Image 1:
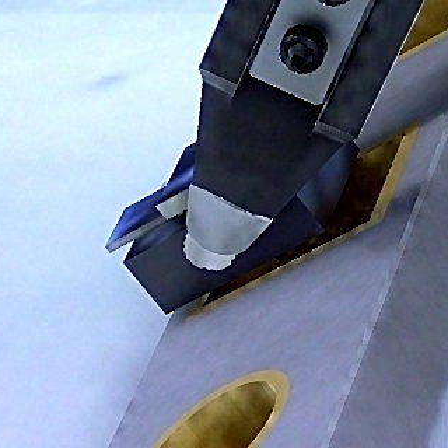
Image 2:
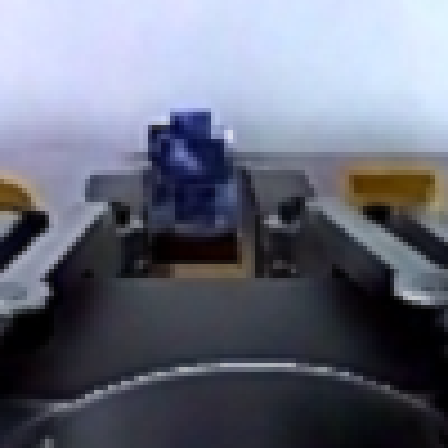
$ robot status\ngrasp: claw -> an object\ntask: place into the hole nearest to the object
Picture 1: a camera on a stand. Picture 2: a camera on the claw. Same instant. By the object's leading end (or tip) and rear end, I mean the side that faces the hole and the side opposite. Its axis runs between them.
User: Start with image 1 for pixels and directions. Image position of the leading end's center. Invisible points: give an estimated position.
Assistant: (263, 231)
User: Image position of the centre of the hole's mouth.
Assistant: (304, 219)
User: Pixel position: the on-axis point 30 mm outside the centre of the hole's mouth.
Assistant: (158, 41)
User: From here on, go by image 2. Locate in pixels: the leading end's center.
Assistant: (190, 195)
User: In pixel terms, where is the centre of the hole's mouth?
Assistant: (196, 217)
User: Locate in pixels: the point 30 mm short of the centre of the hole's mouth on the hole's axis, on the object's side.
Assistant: (202, 122)
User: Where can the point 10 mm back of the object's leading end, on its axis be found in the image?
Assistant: (192, 165)
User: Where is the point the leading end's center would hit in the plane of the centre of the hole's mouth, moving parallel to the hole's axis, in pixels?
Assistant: (190, 200)
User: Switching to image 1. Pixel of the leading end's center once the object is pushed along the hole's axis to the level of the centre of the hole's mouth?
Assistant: (271, 241)
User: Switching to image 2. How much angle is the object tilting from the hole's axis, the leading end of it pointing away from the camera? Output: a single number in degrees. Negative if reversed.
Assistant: 0
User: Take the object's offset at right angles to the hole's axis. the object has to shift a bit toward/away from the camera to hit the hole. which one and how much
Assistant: toward, 4.9 mm
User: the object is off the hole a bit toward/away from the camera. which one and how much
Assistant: away, 4.9 mm
